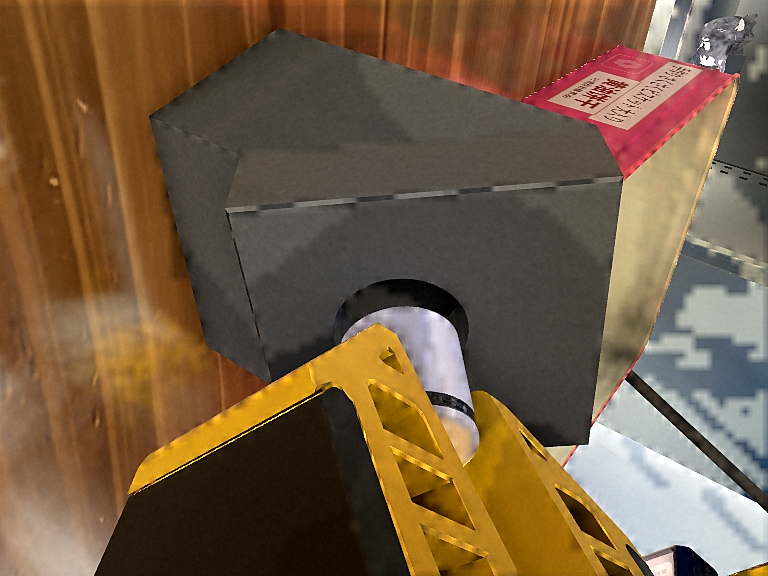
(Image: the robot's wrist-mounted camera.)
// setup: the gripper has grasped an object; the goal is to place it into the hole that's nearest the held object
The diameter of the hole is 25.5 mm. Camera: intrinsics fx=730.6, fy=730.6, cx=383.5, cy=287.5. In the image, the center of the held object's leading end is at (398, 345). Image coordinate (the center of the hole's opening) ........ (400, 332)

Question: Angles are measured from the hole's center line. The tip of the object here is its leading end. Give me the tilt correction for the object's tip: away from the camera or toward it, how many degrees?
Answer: Away from the camera, 7°
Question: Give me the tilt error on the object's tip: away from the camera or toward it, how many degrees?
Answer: Toward the camera, 7°
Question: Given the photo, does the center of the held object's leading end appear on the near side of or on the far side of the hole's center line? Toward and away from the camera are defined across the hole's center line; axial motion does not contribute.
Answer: near side
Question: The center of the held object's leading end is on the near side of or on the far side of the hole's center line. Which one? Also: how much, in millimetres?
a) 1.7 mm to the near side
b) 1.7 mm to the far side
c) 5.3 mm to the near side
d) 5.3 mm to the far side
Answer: a
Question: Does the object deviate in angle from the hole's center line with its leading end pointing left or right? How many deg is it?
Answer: left, 4°
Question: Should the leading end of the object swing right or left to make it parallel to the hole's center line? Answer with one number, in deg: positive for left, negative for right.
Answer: -4
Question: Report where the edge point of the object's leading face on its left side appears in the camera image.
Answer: (339, 351)
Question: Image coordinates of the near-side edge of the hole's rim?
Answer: (399, 278)
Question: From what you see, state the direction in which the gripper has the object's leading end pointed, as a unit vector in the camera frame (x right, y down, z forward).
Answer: [-0.09, -0.71, 0.70]
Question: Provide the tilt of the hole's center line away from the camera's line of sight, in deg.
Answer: 42°
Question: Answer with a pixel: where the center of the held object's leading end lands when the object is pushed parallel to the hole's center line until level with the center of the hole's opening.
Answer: (398, 325)
